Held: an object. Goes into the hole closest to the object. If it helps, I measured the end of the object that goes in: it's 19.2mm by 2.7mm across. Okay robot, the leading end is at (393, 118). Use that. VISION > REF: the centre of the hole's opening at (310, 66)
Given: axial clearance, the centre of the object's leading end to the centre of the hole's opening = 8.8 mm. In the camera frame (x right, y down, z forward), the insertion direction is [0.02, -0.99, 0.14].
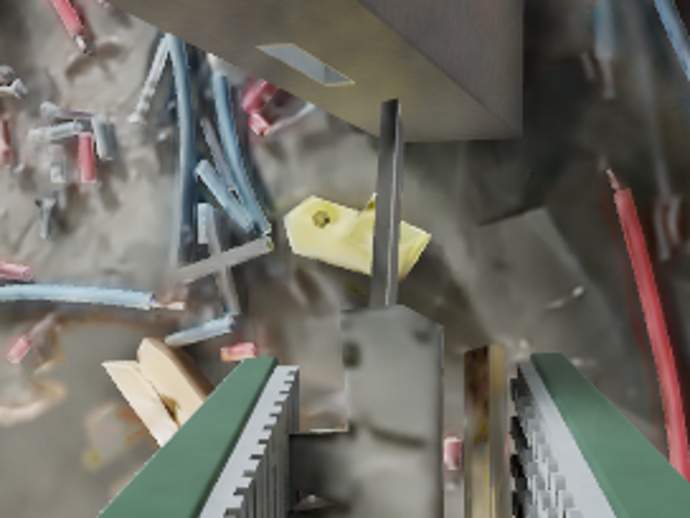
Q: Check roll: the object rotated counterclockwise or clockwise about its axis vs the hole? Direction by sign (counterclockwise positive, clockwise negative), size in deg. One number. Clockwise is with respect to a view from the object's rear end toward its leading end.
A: -16
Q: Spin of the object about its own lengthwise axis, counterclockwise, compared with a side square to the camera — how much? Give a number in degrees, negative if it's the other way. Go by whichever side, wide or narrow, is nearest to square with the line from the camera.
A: 4
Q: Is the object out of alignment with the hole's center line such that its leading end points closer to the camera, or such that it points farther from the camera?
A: Farther
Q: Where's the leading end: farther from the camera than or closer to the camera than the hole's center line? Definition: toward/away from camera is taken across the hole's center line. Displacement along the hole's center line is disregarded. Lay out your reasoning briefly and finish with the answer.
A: Leading end at (393, 118), hole at (310, 66)
Gap along the axis ≈ 8.8 mm
Pushed straight in, it lands at (395, 63)
Its miss has a component of 7.2 px closer to the camera
Scale that way ≈ 1.65 px/mm
Offset = 7.2 / 1.65 = 4.4 mm
Final answer: Closer
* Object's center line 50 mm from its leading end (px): (384, 460)
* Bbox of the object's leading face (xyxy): [381, 98, 404, 136]
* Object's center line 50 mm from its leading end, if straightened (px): (383, 455)
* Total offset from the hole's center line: 14.1 mm
